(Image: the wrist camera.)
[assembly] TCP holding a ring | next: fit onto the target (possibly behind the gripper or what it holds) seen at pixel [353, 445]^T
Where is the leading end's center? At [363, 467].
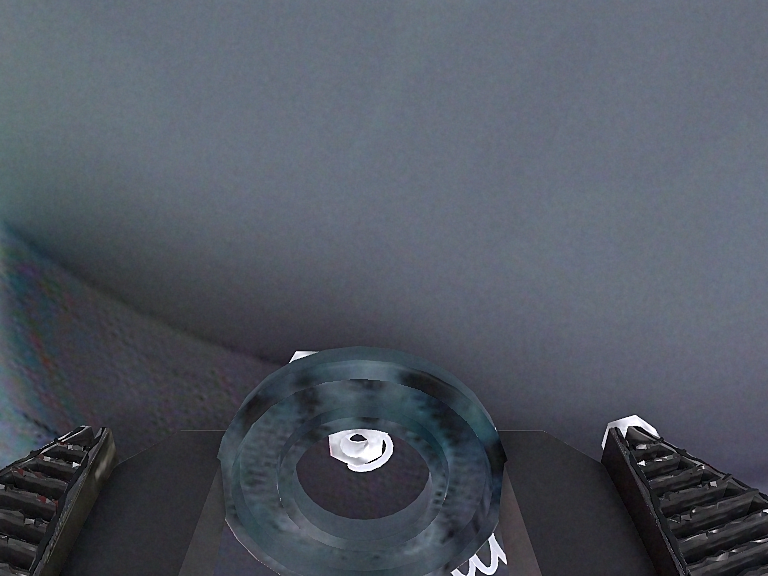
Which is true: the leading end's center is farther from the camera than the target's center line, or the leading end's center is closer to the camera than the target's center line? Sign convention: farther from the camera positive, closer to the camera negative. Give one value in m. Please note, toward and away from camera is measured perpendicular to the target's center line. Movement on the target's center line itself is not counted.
+0.0017
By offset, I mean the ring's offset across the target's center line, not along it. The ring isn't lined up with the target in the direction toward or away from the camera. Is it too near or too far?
Too far
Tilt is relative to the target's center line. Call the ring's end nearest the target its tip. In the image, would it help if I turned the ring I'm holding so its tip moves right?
Yes
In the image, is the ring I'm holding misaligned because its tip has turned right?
No
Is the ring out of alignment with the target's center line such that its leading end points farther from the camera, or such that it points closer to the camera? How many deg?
Farther, 0.8°
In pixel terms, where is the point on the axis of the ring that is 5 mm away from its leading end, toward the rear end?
[362, 487]
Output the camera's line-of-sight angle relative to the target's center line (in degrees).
37.8°
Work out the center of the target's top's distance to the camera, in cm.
11.3 cm
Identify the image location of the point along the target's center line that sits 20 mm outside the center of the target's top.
[338, 531]
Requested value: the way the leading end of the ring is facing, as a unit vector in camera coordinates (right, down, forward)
[0.00, -0.39, 0.92]
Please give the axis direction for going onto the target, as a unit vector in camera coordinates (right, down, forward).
[0.07, -0.39, 0.92]
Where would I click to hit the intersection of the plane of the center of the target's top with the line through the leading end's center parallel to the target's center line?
[364, 455]
